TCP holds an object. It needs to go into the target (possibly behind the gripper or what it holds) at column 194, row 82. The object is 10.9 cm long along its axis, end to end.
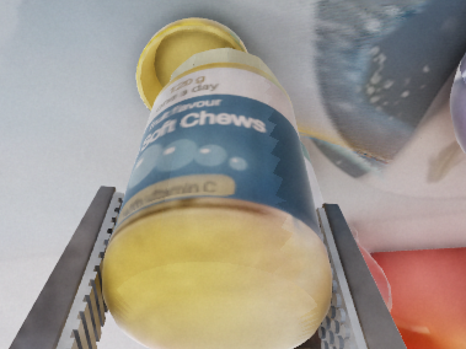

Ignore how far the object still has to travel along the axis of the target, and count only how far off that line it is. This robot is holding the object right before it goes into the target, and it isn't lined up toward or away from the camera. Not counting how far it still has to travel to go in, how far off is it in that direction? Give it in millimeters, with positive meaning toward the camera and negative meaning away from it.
+1.9 mm

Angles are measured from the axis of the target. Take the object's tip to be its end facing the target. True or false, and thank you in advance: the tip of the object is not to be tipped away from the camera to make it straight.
False

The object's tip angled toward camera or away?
toward

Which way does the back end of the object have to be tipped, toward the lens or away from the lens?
Toward the lens

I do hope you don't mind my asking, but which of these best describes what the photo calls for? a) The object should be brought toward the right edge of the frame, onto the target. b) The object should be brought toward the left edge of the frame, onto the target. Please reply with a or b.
b

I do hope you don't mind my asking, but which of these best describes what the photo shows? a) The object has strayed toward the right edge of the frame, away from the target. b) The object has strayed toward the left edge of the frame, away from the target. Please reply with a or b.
a

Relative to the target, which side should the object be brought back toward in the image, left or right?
Left
